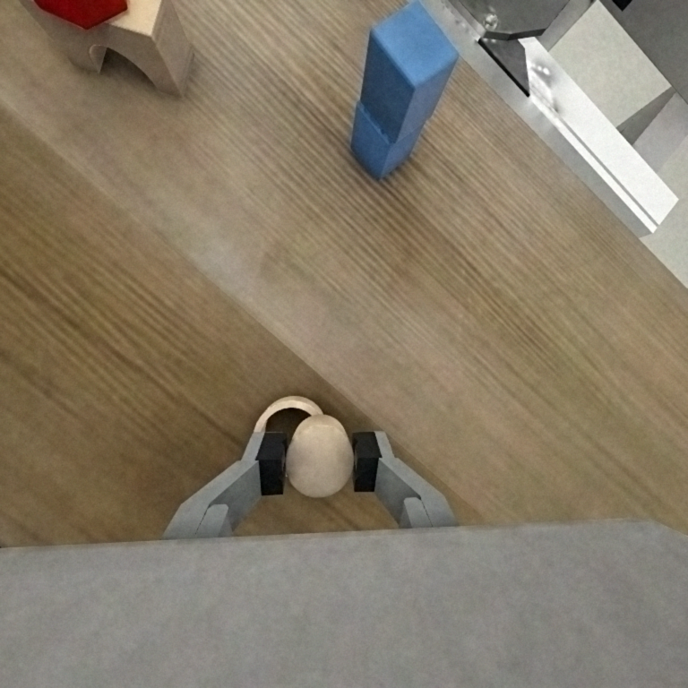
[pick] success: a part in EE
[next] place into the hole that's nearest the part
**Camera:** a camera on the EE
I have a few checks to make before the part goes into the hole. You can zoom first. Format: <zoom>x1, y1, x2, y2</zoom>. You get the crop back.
<zoom>190, 380, 390, 580</zoom>
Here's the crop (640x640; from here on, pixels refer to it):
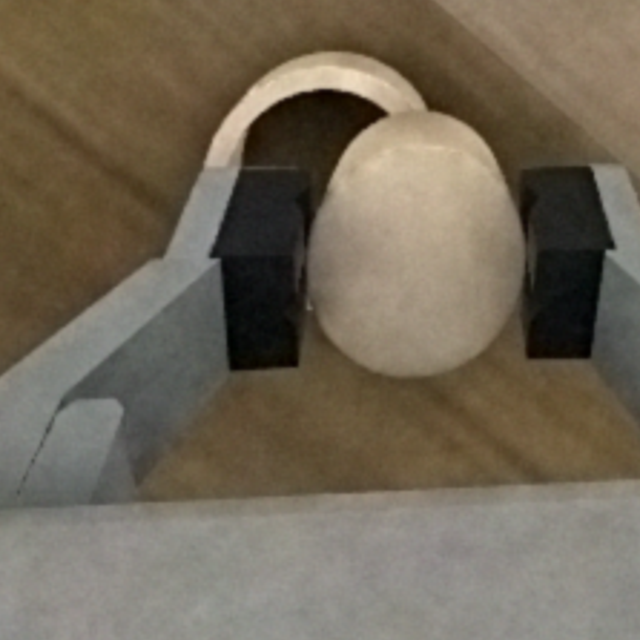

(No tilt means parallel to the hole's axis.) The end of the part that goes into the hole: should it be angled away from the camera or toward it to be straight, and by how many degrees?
Toward the camera, 5.7°

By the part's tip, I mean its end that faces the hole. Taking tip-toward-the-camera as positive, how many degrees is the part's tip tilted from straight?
-5.7 degrees

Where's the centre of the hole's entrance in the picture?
(322, 187)

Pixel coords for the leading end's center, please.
(417, 198)

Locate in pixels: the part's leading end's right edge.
(502, 208)

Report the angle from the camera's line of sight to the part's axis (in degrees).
15.2°

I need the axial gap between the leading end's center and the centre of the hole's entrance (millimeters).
2.3 mm

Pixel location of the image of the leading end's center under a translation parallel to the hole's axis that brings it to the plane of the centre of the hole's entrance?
(417, 192)

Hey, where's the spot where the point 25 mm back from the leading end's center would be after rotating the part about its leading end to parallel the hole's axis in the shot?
(417, 269)
